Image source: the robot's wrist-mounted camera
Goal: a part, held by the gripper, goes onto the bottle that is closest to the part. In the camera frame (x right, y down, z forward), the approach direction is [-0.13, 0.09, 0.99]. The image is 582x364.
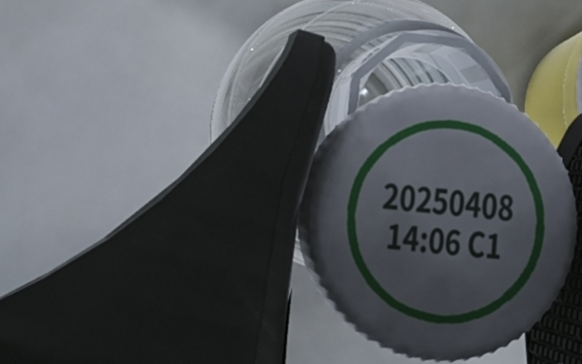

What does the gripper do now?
Shift the part 5.7 mm to the right and 13.3 mm toward the top of the picture. Then slide it straight on.

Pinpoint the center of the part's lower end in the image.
(422, 217)

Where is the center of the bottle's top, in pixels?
(430, 116)

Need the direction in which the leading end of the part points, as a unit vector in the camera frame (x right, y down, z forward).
[-0.11, 0.12, 0.99]

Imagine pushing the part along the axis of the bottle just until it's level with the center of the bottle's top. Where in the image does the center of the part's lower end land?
(391, 210)
